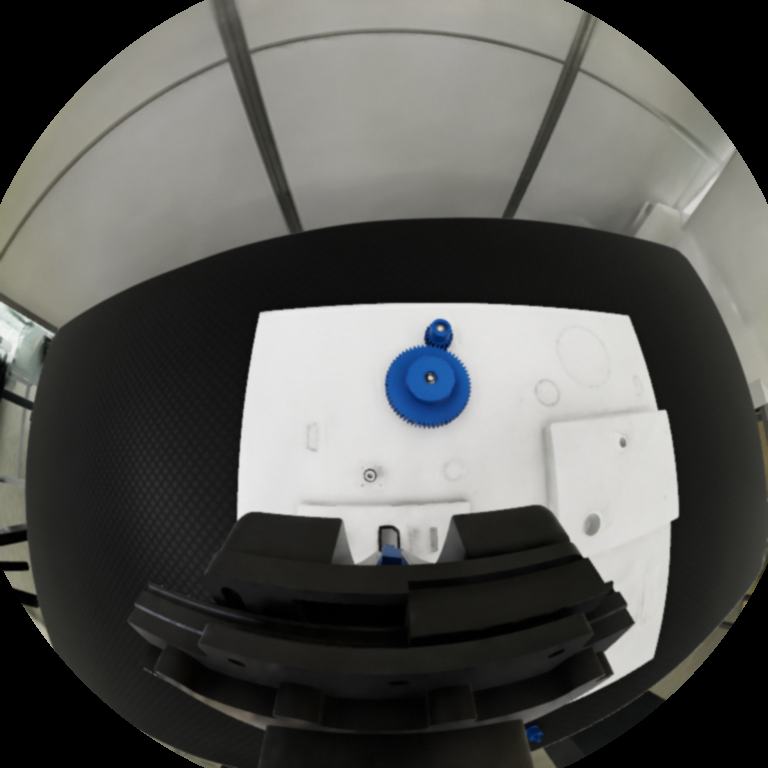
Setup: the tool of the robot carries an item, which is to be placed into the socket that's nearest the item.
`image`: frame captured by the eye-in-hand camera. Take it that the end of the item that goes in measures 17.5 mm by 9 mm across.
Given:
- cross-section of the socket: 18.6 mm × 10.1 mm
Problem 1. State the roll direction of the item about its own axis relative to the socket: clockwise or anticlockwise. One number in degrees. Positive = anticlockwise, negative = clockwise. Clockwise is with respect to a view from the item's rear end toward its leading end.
-9
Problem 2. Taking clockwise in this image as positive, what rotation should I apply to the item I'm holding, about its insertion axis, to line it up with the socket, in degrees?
-9°
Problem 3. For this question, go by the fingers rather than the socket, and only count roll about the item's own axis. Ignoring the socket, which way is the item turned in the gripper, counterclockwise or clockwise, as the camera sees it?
It's turned clockwise in the gripper.
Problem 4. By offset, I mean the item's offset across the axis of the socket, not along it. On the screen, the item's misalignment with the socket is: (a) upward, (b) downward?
(b) downward
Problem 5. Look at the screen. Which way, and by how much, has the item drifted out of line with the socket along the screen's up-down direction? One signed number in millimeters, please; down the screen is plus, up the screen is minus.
+7 mm
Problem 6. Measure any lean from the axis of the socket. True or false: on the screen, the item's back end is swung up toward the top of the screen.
False
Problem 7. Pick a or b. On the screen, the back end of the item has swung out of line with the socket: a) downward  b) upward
a
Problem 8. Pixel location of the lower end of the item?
x=390, y=557
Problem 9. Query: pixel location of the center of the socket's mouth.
x=389, y=542
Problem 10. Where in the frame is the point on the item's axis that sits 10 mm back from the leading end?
x=390, y=564
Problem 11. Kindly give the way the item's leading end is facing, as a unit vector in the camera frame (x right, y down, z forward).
[0.01, 0.22, 0.98]
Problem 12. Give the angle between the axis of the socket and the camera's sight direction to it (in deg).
11
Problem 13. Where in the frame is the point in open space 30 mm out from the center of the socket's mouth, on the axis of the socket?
x=389, y=551
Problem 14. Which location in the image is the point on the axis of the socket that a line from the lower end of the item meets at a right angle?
x=389, y=547
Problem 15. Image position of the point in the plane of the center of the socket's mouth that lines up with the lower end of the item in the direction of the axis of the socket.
x=390, y=552
